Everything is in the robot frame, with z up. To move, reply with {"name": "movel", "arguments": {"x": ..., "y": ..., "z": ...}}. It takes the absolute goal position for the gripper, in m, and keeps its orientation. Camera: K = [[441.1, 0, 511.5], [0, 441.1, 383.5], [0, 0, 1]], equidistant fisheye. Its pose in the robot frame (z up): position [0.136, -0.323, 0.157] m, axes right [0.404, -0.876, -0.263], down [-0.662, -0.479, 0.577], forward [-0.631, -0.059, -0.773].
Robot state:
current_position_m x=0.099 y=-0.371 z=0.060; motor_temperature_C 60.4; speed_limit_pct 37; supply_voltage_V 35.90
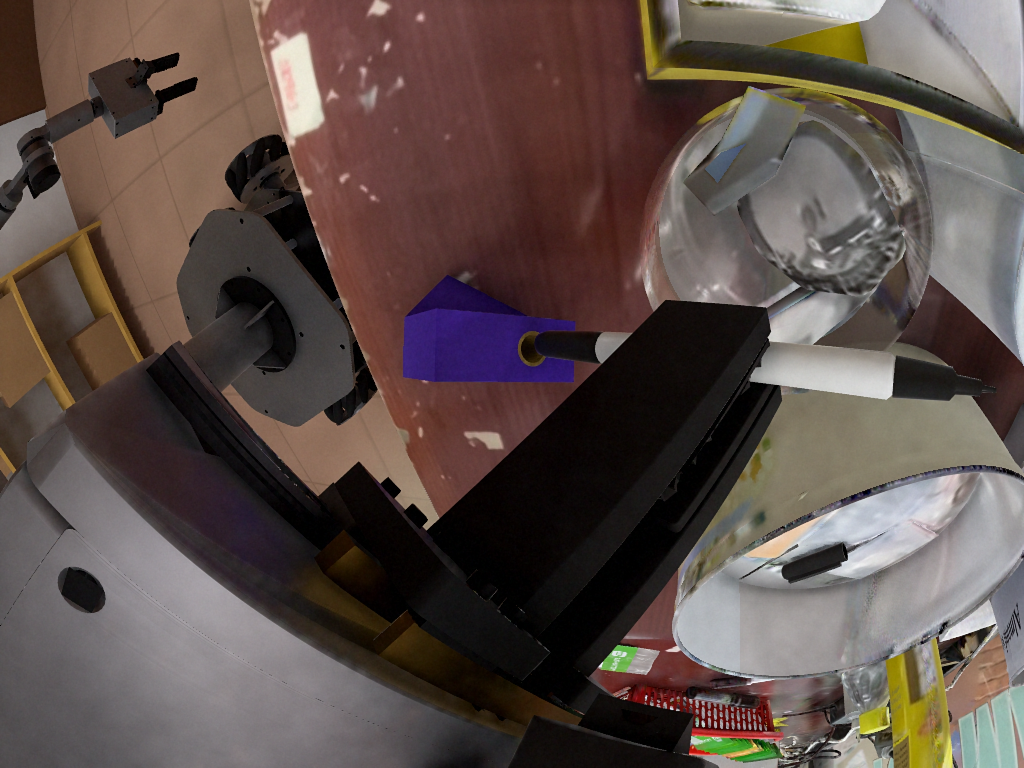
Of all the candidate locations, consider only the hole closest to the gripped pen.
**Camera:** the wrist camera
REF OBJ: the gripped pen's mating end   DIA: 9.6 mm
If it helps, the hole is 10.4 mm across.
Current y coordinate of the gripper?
-0.371 m
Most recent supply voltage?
35.90 V
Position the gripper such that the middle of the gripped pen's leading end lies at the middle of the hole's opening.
{"name": "movel", "arguments": {"x": 0.091, "y": -0.370, "z": 0.054}}
